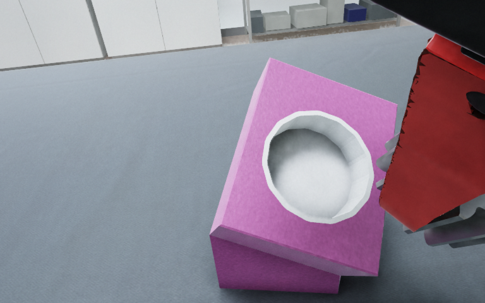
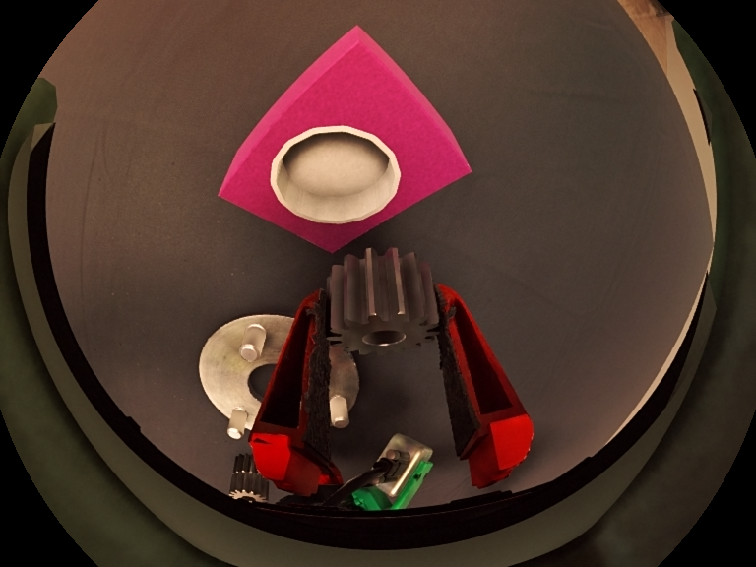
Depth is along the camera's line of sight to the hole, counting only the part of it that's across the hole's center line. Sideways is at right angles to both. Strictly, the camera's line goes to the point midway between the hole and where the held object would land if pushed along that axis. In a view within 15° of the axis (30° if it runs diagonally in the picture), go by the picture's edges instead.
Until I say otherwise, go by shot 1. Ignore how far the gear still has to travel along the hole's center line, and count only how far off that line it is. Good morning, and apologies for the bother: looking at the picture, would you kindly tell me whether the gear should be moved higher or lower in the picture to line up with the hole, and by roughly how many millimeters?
Higher, by 25.8 mm
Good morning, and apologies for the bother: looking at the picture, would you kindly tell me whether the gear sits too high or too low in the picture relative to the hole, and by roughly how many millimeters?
Too low, by 25.8 mm
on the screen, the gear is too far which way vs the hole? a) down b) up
a
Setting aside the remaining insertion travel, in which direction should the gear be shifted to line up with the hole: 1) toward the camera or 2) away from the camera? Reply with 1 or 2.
1
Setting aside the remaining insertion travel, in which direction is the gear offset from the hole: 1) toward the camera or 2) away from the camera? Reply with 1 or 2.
2
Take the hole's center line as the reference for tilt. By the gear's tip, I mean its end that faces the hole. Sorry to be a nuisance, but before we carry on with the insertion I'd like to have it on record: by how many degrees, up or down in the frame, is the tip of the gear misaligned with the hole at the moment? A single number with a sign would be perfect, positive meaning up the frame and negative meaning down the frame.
-4°
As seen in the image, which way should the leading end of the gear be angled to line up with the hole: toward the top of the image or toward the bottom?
top
